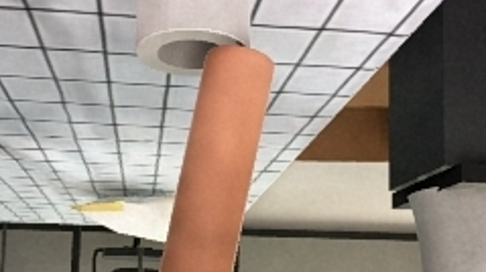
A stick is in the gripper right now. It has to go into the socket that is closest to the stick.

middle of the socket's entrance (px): (192, 55)
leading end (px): (240, 58)
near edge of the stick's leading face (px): (242, 43)
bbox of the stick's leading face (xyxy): [207, 42, 274, 72]
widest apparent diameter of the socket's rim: 72 px
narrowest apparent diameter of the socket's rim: 29 px
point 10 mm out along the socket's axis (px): (191, 80)
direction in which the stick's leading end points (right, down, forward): [0.20, -0.98, 0.07]
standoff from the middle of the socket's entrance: 2.7 mm
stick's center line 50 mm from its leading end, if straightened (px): (237, 190)
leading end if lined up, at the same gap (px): (192, 62)
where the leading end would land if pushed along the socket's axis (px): (240, 51)
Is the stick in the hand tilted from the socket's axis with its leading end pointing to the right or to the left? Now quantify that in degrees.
right, 9.9°
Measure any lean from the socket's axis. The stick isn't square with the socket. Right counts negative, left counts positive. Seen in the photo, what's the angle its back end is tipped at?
9.9°
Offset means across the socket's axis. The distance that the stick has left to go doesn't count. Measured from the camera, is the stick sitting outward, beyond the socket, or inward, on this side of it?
Inward
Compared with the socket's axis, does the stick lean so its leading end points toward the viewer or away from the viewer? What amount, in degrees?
toward, 0.6°
